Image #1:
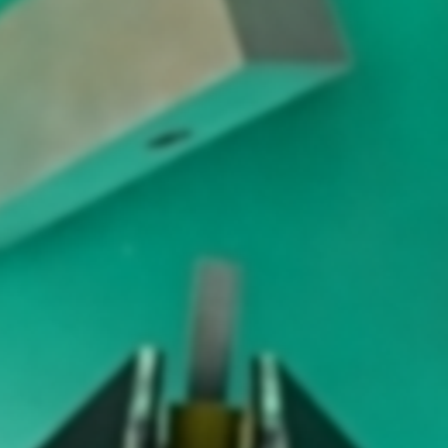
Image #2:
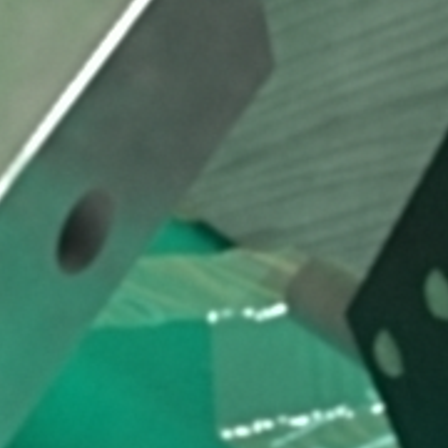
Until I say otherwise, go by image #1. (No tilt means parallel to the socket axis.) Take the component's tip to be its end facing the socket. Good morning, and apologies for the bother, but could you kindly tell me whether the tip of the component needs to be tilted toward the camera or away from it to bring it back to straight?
Toward
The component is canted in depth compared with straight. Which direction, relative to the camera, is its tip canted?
Away from the camera
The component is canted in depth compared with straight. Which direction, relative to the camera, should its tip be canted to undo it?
Toward the camera
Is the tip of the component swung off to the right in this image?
Yes.
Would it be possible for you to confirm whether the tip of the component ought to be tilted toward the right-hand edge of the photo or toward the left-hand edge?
It ought to be tilted toward the left-hand edge.
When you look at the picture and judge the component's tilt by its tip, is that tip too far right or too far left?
The tip is too far right.
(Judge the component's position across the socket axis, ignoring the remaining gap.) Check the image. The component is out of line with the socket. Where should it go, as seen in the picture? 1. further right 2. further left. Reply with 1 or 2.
2
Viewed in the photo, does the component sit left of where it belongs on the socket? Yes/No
No
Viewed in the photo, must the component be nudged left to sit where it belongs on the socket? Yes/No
Yes
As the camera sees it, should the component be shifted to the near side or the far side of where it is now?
the far side
